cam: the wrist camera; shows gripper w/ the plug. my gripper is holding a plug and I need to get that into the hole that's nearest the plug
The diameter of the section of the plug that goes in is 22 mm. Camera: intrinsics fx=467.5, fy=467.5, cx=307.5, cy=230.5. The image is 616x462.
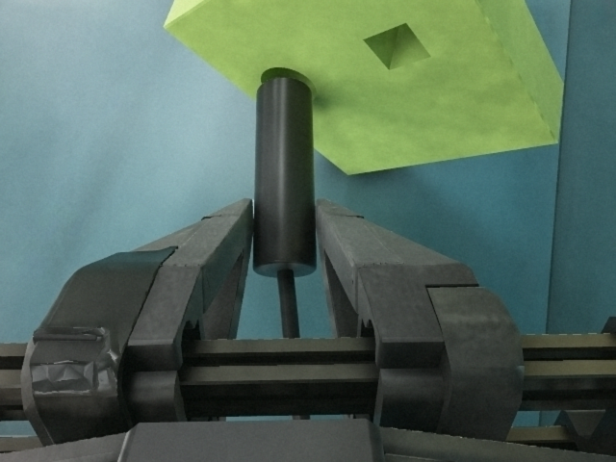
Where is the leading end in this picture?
(284, 93)
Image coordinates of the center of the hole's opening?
(288, 86)
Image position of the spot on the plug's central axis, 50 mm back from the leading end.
(285, 211)
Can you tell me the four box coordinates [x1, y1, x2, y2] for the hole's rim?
[260, 67, 316, 104]
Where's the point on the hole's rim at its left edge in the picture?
(260, 77)
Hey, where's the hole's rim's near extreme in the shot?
(293, 69)
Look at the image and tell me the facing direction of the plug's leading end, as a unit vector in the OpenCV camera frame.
[-0.02, -0.94, 0.34]
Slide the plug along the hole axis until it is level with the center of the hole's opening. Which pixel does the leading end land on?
(287, 82)
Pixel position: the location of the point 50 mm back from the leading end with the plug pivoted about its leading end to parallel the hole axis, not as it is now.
(248, 208)
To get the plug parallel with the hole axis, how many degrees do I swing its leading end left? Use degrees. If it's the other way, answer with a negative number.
-15
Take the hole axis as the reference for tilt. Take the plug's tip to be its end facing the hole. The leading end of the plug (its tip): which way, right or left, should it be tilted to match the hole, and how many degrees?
Right, 15°
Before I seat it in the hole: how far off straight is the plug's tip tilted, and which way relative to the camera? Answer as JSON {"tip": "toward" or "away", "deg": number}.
{"tip": "away", "deg": 5}
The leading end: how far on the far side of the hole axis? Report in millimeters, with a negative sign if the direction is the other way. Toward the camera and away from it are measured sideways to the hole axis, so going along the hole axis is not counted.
-2.3
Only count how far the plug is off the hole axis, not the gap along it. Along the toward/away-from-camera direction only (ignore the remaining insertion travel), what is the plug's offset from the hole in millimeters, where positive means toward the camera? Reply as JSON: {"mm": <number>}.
{"mm": 2.3}
